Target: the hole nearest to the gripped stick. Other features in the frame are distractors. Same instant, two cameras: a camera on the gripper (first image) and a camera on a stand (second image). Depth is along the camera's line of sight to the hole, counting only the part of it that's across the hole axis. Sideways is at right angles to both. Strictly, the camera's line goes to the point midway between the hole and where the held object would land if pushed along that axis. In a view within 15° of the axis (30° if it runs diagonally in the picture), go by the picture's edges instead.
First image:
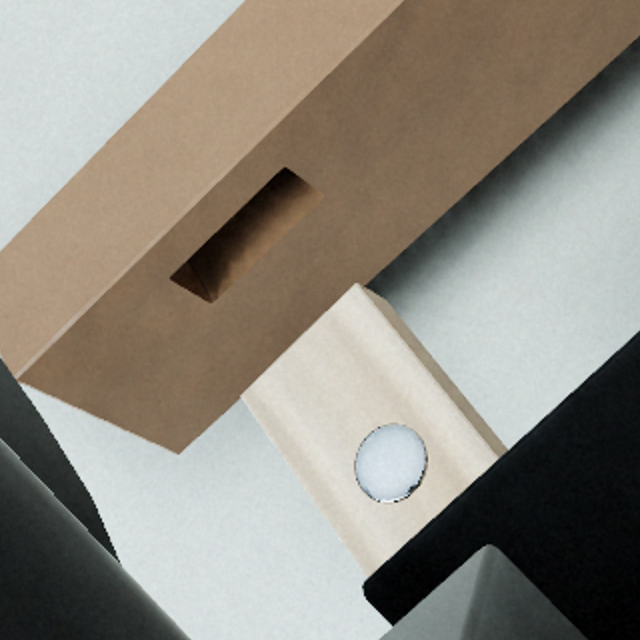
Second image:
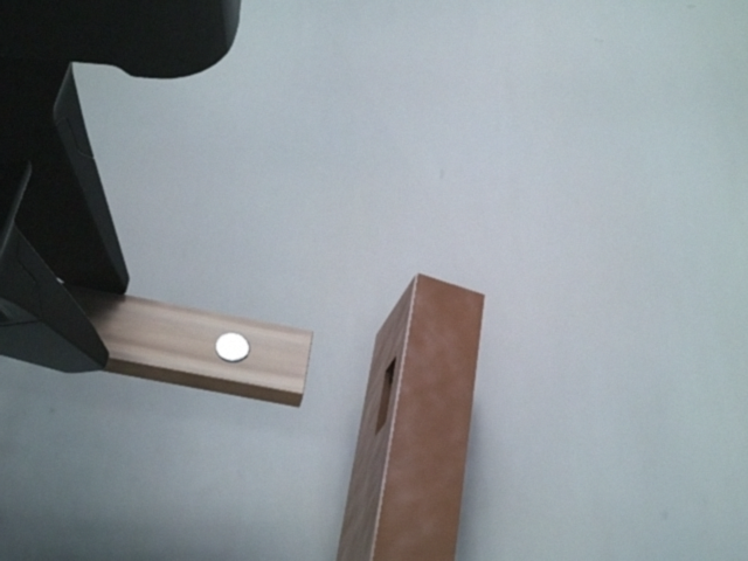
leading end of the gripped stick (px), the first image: (312, 347)
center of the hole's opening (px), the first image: (246, 237)
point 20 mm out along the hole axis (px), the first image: (317, 353)
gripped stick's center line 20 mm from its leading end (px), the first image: (417, 484)
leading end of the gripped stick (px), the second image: (306, 368)
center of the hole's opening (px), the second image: (385, 395)
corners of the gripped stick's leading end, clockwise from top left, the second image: (313, 330), (303, 394), (299, 408), (309, 344)
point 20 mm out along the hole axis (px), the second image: (306, 371)
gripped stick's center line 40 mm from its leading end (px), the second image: (138, 337)
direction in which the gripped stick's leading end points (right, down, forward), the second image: [0.98, 0.19, 0.09]
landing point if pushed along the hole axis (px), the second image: (388, 393)
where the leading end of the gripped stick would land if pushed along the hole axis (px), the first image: (239, 227)

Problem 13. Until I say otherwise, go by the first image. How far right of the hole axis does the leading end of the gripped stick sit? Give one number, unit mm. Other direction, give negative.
-0.1

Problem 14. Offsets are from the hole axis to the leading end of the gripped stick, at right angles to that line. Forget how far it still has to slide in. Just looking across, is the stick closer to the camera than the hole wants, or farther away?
closer

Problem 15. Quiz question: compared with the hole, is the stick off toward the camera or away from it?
Toward it

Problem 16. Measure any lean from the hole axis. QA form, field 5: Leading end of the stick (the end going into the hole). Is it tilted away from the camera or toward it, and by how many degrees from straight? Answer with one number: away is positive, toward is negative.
-6.7°

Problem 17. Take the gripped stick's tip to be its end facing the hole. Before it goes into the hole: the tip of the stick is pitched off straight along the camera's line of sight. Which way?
Toward the lens

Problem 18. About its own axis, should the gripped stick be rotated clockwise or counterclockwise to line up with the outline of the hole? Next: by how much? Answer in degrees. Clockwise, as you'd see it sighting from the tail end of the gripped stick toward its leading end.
counterclockwise, 0.8 degrees

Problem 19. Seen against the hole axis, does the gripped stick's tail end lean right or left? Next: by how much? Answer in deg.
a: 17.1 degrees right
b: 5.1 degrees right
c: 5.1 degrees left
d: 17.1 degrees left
b

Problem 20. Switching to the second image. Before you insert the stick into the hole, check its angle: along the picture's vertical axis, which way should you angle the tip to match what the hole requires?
Down

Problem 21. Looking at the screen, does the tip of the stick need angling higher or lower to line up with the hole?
Lower

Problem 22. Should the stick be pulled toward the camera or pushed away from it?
pushed

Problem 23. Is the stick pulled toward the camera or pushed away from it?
pulled
